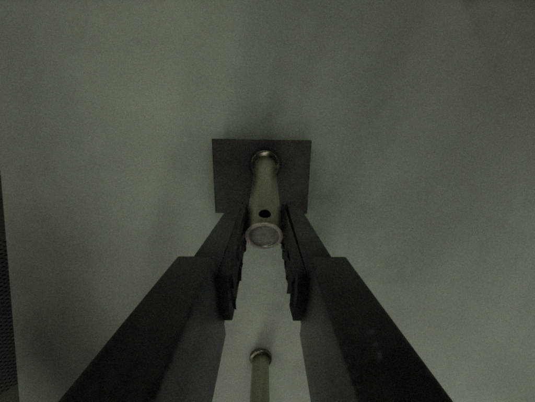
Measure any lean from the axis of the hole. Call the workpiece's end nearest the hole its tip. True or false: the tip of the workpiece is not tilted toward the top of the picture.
False
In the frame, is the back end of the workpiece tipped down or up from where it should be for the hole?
down
